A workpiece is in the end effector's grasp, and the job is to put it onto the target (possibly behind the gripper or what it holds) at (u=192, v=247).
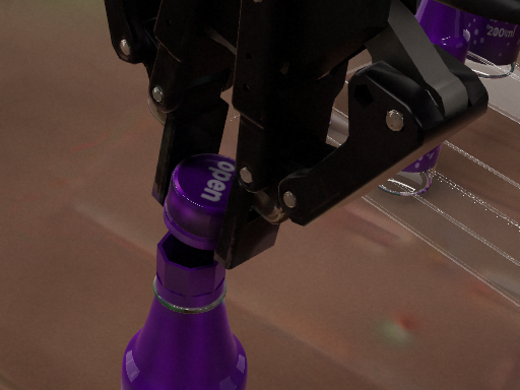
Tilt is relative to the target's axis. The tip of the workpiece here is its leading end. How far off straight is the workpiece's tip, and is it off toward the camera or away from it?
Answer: 6°, away from the camera
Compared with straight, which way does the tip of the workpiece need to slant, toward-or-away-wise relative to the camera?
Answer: Toward the camera
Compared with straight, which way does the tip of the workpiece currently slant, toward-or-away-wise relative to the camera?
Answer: Away from the camera
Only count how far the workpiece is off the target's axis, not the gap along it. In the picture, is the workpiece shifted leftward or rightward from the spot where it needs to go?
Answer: It's shifted rightward.
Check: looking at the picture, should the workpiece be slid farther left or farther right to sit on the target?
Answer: Farther left
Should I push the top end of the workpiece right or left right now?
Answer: Left
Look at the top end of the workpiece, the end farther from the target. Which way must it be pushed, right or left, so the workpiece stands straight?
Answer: Left
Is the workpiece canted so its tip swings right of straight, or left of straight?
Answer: Left
